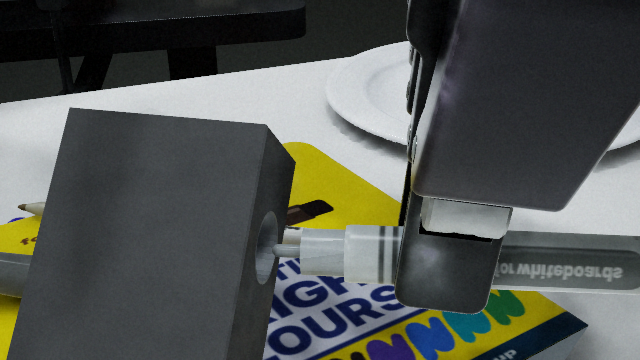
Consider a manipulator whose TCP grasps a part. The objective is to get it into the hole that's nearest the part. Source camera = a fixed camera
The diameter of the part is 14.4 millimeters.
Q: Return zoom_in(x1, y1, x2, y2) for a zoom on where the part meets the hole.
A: zoom_in(210, 140, 410, 340)
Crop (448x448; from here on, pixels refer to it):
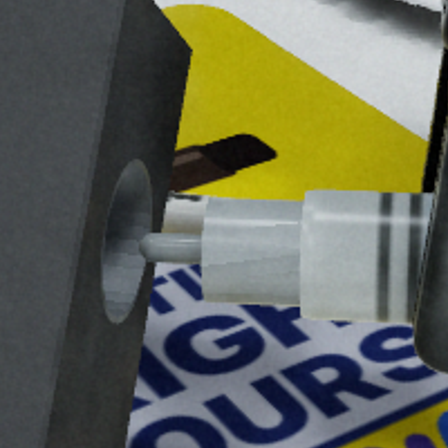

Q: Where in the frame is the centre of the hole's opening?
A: (127, 241)

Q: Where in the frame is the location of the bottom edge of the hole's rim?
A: (117, 317)

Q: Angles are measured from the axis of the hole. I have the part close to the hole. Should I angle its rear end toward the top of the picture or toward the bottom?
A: Bottom

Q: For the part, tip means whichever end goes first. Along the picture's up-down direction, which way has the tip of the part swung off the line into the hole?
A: Downward

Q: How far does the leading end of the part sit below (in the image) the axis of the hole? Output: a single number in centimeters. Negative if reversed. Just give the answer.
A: +0.05

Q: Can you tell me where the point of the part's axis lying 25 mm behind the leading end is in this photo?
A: (361, 256)

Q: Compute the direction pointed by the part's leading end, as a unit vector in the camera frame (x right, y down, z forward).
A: [-0.99, -0.03, 0.11]

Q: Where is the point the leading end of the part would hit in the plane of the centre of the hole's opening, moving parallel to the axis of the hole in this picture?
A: (128, 245)

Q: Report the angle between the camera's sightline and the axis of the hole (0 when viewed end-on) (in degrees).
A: 73.4 degrees

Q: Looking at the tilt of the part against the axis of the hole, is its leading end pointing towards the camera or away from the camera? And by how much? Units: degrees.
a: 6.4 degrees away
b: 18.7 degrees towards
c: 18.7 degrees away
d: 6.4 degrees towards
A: d

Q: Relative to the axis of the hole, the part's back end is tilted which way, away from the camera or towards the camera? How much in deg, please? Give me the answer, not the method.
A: Away, 6.4 degrees

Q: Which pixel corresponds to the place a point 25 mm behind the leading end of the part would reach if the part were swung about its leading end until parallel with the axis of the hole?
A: (358, 274)

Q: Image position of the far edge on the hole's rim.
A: (148, 243)

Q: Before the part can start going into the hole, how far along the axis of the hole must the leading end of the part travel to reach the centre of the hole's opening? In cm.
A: 0.13 cm

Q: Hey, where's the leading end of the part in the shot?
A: (139, 247)

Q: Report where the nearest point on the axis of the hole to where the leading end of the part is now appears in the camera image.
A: (139, 242)

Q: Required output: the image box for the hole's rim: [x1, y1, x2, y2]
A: [102, 165, 150, 316]
